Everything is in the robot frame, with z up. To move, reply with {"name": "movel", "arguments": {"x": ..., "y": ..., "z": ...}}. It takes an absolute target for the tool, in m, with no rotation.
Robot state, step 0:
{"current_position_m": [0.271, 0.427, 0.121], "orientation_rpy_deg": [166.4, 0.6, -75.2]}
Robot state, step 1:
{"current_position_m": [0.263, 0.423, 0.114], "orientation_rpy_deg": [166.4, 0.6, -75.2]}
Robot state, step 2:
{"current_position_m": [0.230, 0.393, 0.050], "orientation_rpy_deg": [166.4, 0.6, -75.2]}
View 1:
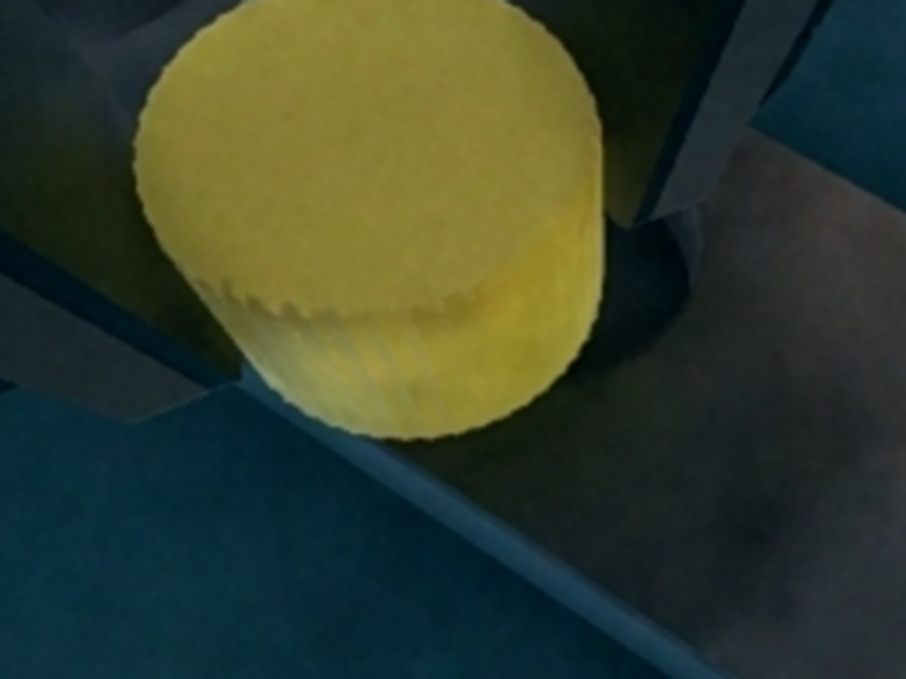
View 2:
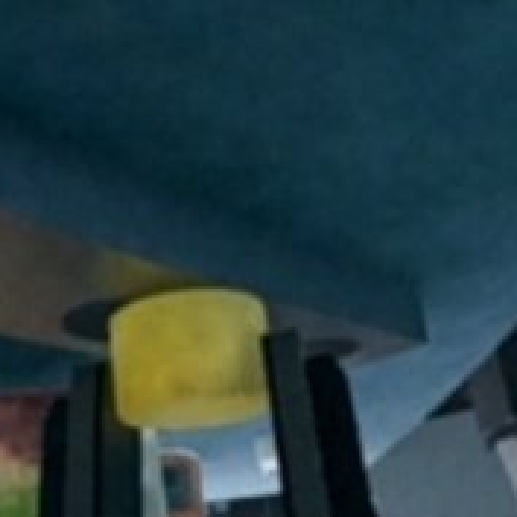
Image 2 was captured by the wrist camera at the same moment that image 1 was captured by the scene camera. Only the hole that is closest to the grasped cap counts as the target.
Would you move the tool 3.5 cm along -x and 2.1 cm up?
{"name": "movel", "arguments": {"x": 0.195, "y": 0.393, "z": 0.071}}

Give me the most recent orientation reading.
[166.4, 0.6, -75.2]
